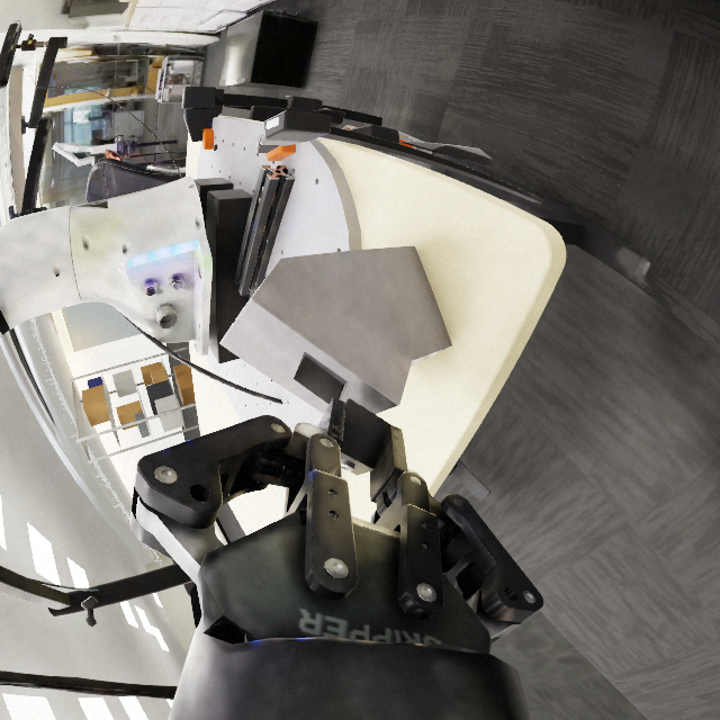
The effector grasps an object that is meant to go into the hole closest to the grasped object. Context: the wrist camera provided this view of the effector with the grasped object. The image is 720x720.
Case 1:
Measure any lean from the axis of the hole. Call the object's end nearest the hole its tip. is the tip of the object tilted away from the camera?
no
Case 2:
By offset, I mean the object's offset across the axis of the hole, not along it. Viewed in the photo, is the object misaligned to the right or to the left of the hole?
Right
